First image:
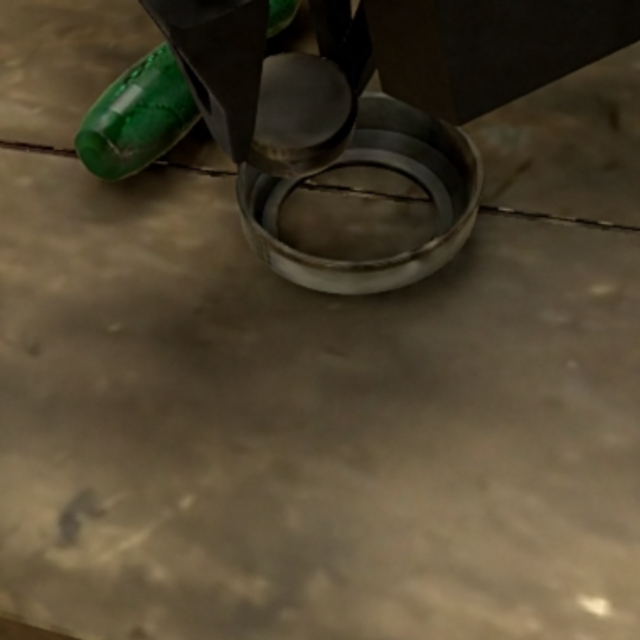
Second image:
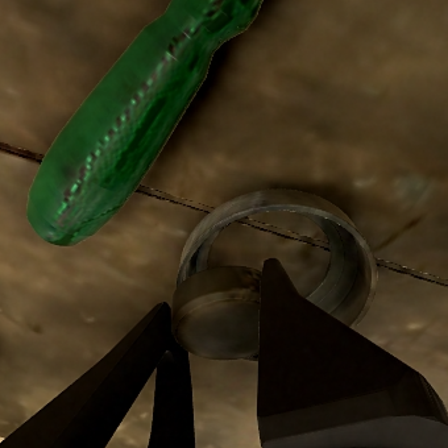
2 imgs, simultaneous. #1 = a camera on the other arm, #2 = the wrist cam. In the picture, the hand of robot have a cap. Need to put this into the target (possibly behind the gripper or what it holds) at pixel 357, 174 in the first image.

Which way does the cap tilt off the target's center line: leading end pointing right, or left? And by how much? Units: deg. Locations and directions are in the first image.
Left, 4°

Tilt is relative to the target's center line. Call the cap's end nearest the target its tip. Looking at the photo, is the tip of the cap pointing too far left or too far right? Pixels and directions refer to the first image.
It's pointing too far left.

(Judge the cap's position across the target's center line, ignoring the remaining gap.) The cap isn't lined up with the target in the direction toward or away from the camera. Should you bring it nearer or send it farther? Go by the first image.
Nearer

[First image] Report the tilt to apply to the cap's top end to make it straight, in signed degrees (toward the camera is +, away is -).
-13°
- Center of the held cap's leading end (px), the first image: (291, 126)
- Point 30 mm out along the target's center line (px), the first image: (361, 84)
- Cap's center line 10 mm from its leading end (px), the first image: (293, 103)
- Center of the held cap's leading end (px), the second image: (225, 300)
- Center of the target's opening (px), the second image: (275, 292)
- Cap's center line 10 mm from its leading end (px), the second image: (229, 329)
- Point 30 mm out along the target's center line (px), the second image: (290, 362)
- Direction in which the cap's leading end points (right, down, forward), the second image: [-0.02, -0.72, 0.69]
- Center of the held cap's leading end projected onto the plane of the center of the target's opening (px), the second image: (223, 274)
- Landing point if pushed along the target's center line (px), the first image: (291, 162)
